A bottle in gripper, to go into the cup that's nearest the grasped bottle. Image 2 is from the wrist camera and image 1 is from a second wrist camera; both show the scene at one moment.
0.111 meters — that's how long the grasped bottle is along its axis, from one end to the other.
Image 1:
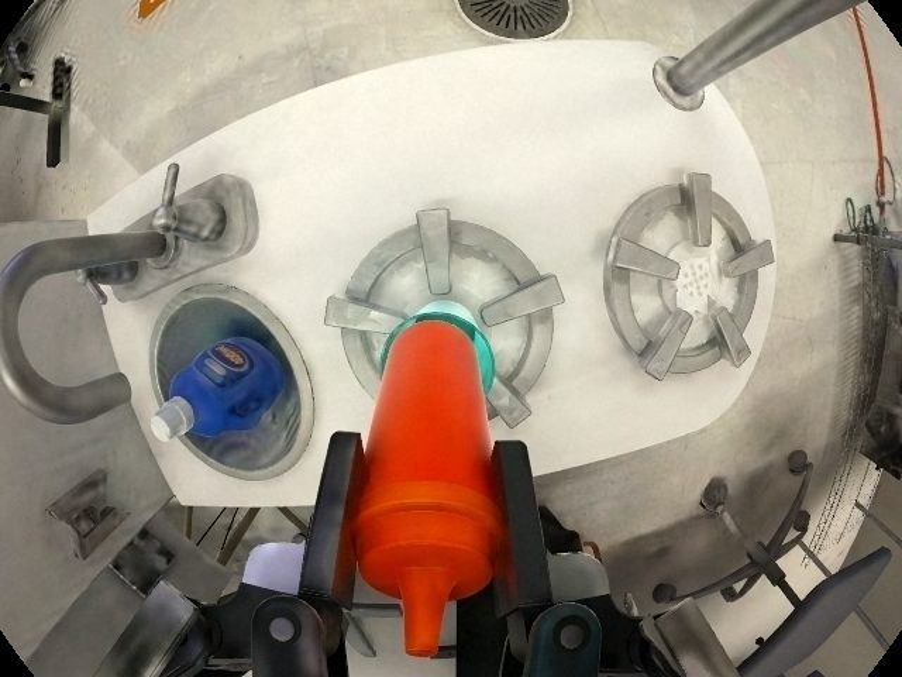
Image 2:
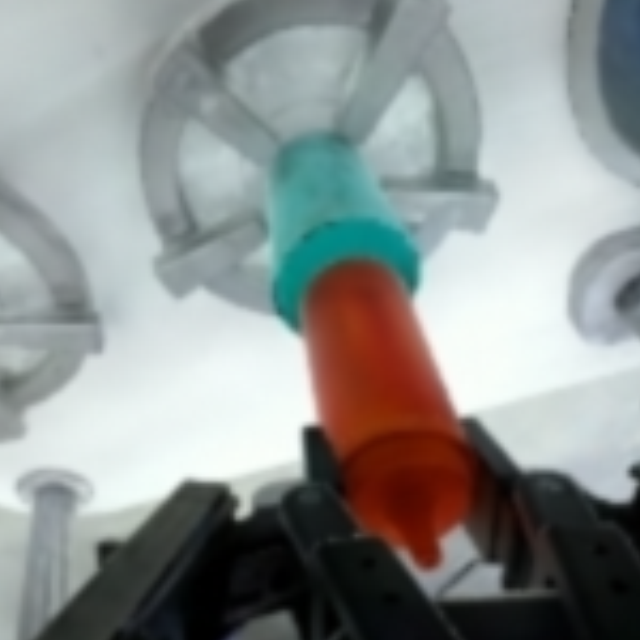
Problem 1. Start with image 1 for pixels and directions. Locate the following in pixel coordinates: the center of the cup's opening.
(436, 369)

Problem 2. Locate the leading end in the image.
(432, 360)

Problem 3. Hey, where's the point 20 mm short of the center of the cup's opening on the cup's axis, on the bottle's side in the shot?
(433, 387)

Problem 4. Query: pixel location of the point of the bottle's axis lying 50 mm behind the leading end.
(429, 444)

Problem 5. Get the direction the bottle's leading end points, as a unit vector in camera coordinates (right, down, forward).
[-0.02, -0.44, 0.90]

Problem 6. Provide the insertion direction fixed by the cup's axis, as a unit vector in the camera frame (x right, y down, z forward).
[0.02, -0.24, 0.97]

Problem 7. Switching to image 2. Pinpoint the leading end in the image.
(353, 308)

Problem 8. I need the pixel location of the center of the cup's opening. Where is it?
(347, 287)

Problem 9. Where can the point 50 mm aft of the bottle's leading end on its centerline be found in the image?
(378, 392)

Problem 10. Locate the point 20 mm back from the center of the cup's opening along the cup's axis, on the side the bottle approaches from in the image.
(358, 327)

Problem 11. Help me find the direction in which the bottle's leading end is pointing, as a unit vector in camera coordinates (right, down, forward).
[-0.05, -0.66, 0.75]

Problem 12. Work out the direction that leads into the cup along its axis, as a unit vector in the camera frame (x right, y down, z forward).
[-0.12, -0.79, 0.60]

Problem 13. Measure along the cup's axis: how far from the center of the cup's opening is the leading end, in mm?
4.0 mm

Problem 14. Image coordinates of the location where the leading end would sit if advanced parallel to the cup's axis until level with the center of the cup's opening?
(351, 300)

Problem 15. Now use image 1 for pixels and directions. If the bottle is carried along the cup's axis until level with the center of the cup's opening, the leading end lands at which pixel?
(433, 357)

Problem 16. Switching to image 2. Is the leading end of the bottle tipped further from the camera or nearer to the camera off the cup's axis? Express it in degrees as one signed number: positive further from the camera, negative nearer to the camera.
+12

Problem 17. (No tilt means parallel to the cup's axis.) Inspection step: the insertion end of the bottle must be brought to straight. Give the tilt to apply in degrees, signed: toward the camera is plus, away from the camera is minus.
12°

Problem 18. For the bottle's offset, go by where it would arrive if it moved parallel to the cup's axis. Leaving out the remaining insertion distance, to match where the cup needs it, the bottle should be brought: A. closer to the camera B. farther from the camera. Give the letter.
A

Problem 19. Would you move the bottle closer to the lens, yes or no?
Yes

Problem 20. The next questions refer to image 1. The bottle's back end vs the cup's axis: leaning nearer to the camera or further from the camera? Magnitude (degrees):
further, 11°

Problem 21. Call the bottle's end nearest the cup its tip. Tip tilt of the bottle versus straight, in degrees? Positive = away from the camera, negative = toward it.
-11°

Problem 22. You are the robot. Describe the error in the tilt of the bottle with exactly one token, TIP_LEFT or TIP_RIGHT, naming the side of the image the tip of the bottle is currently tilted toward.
TIP_LEFT

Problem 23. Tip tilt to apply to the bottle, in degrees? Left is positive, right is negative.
-5°
